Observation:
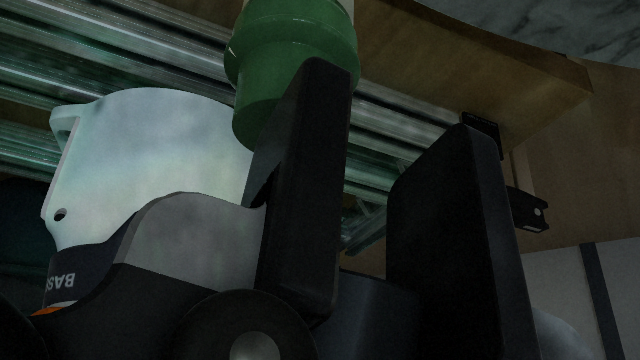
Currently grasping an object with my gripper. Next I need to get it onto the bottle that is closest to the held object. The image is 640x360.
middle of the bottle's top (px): (284, 133)
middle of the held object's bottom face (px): (345, 282)
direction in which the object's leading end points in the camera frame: [0.23, -0.91, 0.34]
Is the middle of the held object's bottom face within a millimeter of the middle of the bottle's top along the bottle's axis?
no
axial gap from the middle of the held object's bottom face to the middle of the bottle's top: 30.6 mm
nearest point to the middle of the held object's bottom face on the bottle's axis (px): (266, 292)
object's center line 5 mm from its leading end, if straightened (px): (344, 318)
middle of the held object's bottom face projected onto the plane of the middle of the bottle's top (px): (349, 113)
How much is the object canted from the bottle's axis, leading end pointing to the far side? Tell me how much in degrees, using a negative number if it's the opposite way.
-10
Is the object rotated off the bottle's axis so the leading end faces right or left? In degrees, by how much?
10 degrees right
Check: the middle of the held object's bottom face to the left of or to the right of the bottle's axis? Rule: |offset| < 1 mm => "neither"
right
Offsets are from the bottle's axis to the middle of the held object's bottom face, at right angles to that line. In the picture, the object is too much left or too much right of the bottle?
Too much right
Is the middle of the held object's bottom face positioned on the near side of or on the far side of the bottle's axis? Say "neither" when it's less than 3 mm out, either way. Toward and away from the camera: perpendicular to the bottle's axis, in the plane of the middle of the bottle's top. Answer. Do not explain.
near side
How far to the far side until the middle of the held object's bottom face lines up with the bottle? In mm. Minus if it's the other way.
7.4
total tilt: 14 degrees
